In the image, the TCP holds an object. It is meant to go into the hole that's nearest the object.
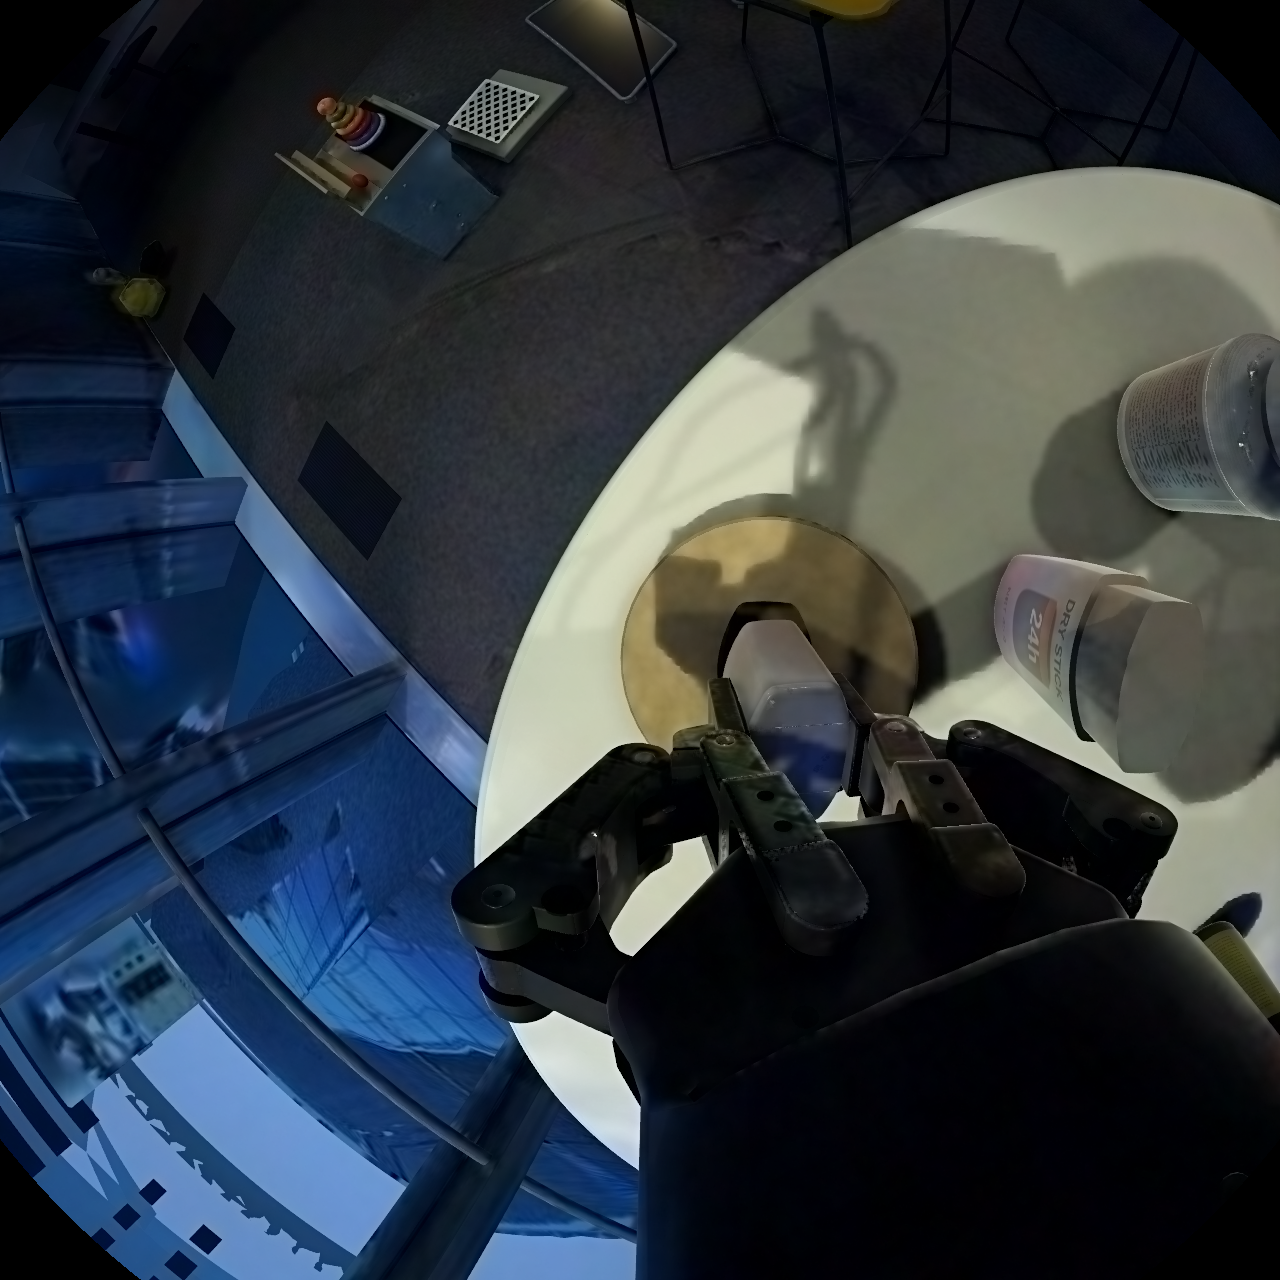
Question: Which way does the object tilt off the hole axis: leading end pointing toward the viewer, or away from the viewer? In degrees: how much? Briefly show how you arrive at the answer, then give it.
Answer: Leading end at [766, 685]
30 mm back along its center line: [786, 737]
If it were straight, that would be at [756, 718]
The difference has a component of 11.3 px away from the viewer
At about 3.4 px/mm, that's 11.3 / 3.4 = 3.3 mm
Its back end leans asin(3.3 / 30) = 6° that way, so its leading end points toward the viewer
Final answer: toward, 6°
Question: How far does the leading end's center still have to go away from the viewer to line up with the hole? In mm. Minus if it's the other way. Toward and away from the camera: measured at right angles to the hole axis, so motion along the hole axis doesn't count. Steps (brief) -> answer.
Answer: Leading end at [766, 685], hole at [765, 672]
Gap along the axis ≈ 9.9 mm
Pushed straight in, it lands at [769, 676]
Its miss has a component of 2.0 px away from the viewer
Scale that way ≈ 2.84 px/mm
Offset = 2.0 / 2.84 = 0.7 mm
Final answer: -0.7
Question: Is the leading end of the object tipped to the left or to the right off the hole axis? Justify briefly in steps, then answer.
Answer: Leading end at [766, 685]
30 mm back along its center line: [786, 737]
If it were straight, that would be at [756, 718]
The difference has a component of 35.6 px to the right
At about 3.63 px/mm, that's 35.6 / 3.63 = 9.8 mm
Its back end leans asin(9.8 / 30) = 19° that way, so its leading end points to the left
Final answer: left
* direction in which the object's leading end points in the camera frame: [0.01, -0.41, 0.91]
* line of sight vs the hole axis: 17°
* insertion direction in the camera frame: [0.31, -0.23, 0.92]
